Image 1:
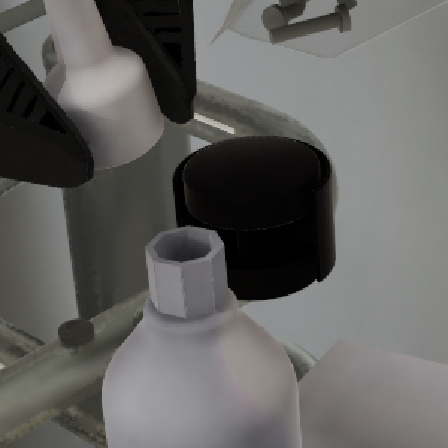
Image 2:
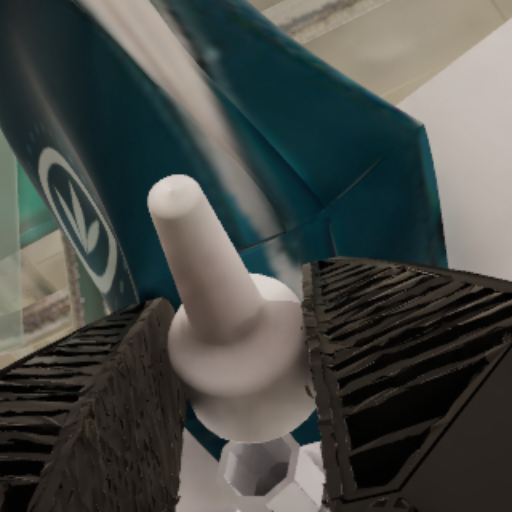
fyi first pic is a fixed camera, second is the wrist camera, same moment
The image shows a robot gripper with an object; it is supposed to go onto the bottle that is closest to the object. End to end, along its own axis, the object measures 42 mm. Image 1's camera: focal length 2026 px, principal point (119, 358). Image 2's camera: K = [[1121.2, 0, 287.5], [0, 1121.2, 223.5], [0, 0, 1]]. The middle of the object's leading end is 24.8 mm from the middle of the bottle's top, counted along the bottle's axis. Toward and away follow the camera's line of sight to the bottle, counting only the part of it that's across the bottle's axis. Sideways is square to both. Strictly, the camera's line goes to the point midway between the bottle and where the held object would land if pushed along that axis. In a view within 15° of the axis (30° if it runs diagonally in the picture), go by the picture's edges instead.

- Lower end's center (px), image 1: (113, 141)
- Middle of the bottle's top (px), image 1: (184, 245)
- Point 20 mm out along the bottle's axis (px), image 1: (174, 150)
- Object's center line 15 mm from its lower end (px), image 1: (90, 70)
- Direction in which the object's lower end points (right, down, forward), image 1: [0.26, 0.77, 0.59]
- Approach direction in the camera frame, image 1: [0.11, 0.83, 0.55]
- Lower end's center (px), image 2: (259, 383)
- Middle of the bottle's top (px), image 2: (257, 463)
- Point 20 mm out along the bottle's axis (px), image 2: (203, 404)
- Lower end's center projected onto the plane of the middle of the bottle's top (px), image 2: (322, 460)
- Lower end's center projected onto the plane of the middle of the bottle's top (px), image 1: (127, 260)
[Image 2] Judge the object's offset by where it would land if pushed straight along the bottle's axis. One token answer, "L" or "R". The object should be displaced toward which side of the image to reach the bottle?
L
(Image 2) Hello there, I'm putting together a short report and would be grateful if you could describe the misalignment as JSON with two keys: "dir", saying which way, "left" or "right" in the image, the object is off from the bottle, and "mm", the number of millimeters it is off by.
{"dir": "right", "mm": 7.9}
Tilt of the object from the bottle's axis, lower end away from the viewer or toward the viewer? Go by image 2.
Away
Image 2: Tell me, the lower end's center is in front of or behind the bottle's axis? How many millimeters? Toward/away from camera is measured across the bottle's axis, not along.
7.9 mm in front
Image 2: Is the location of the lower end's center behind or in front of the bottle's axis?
In front
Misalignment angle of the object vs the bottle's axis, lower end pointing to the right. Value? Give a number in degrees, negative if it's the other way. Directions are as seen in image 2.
-8
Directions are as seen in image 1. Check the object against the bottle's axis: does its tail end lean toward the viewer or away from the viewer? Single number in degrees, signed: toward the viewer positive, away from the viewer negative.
4
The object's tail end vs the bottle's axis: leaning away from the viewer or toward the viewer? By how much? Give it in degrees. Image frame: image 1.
4° toward
